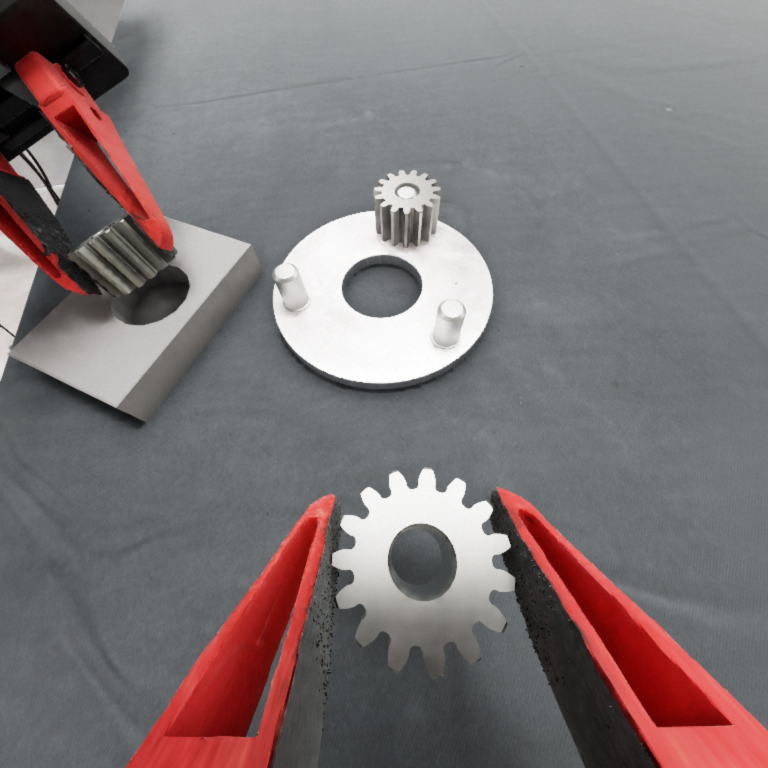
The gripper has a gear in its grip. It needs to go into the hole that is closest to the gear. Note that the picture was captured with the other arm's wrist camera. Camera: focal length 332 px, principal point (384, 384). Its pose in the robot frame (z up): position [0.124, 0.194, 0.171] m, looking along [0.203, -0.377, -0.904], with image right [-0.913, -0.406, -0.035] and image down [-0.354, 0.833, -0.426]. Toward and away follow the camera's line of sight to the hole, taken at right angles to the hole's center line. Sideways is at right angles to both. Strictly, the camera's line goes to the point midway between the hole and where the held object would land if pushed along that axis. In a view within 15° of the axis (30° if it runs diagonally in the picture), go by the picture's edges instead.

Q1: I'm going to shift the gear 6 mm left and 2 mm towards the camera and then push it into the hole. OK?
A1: No. Swing the gear's tail end 4° right and 27° towards the camera, pivoting on its lower end. Then make that move, and push it straight in.

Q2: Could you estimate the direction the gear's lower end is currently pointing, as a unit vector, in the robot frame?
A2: [-0.45, 0.09, -0.89]

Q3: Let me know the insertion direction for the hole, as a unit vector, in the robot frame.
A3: [0.00, 0.00, -1.00]

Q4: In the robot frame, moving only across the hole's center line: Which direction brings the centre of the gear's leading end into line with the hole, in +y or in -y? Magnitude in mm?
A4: 6 mm +y

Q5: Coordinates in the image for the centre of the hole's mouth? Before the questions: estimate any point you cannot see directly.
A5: (150, 293)

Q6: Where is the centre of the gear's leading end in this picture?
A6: (146, 273)

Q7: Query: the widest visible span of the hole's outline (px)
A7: 83

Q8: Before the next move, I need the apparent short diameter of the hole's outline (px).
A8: 54

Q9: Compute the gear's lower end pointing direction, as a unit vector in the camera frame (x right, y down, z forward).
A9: [0.40, 0.61, 0.68]

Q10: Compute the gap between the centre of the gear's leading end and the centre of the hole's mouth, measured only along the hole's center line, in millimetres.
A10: 10

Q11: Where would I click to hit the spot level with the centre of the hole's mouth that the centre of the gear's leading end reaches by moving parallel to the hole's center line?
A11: (158, 286)

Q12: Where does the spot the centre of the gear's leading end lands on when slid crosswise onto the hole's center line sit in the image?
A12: (138, 281)

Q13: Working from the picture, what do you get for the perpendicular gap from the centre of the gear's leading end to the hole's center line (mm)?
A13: 6
